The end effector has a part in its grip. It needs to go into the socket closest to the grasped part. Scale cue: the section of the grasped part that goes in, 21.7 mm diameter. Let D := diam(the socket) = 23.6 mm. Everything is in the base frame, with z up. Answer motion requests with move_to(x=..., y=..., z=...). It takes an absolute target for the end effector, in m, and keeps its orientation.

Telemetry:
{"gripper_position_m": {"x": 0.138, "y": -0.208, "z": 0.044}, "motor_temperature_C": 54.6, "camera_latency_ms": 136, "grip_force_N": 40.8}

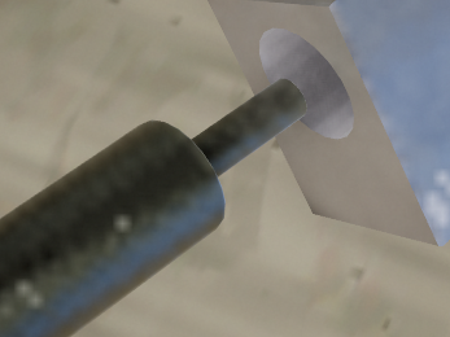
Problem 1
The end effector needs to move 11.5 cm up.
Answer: move_to(x=0.138, y=-0.208, z=0.159)
